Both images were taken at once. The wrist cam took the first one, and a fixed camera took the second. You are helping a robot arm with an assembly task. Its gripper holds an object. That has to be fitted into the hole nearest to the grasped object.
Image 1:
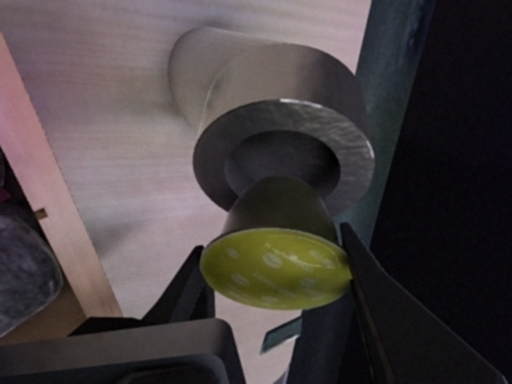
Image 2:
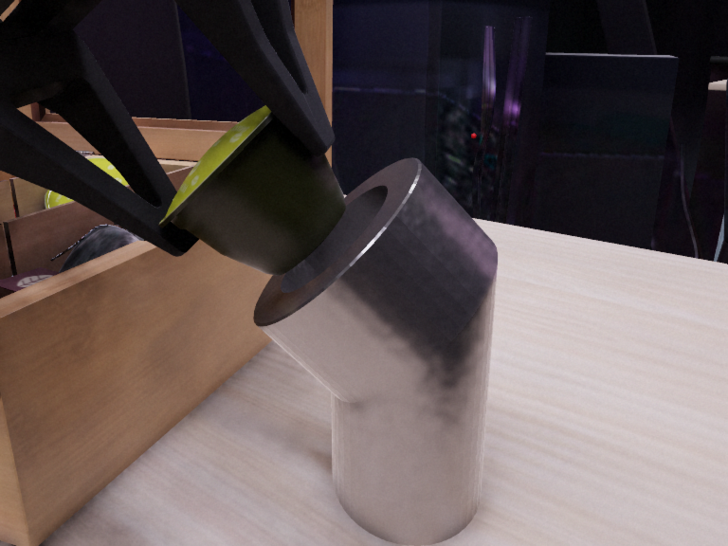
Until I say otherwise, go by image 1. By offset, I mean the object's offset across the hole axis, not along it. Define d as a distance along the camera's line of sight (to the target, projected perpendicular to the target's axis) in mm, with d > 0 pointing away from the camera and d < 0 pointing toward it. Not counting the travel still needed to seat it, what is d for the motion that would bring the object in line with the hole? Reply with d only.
-9
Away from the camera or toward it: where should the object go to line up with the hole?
Toward it
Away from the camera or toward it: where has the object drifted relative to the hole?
Away from it
